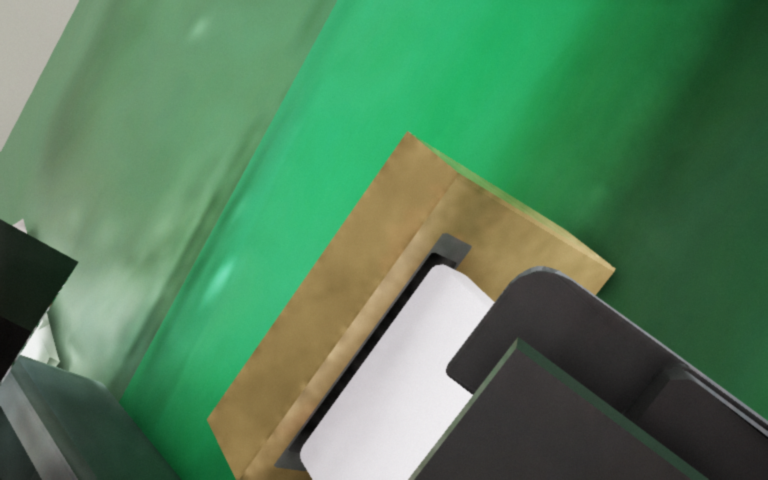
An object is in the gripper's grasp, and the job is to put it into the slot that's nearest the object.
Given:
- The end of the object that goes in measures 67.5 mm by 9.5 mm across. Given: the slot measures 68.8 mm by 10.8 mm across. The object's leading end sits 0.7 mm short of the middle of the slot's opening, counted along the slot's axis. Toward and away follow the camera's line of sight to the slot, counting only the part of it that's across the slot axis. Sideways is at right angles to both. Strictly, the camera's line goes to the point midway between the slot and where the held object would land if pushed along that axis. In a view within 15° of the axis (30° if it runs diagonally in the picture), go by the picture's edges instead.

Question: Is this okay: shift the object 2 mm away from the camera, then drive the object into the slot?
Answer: Not yet. That move goes the wrong way. Shift the object 2 mm toward the camera. Then guide it straight in.
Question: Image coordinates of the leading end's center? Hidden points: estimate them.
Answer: (375, 362)
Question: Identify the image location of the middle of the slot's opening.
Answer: (371, 358)
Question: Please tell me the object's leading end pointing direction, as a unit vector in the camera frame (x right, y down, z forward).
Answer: [-0.50, -0.51, 0.70]
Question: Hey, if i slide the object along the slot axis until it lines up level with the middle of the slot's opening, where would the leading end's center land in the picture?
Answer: (374, 360)
